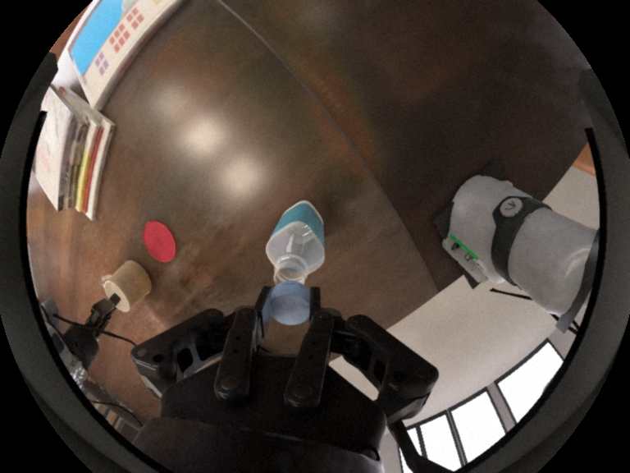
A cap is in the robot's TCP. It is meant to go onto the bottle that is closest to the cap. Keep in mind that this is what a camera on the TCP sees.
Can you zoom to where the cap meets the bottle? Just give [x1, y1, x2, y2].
[240, 240, 340, 340]
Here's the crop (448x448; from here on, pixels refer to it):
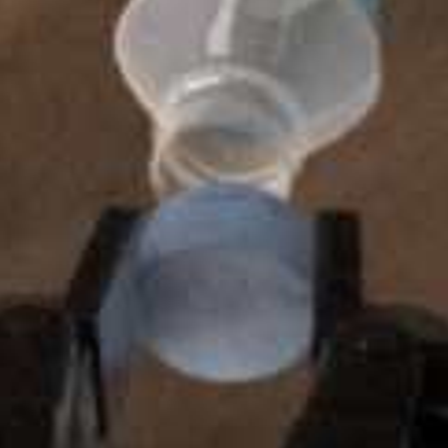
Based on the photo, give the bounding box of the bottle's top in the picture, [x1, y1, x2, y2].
[151, 119, 290, 236]
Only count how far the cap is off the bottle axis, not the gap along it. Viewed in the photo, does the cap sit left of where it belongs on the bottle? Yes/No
No
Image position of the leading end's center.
[230, 257]
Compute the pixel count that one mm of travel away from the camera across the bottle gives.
4.3
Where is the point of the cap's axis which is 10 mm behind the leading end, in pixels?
[225, 294]
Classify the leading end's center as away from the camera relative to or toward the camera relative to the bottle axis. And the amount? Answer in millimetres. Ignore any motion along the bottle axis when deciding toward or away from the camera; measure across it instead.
1.4 mm toward
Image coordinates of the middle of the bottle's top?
[219, 180]
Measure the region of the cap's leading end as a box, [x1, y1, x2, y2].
[139, 181, 322, 326]
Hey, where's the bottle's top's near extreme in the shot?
[231, 121]
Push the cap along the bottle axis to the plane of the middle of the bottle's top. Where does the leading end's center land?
[245, 179]
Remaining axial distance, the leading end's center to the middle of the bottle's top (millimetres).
24.0 mm
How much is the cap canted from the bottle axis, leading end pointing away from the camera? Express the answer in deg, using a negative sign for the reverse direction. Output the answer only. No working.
2
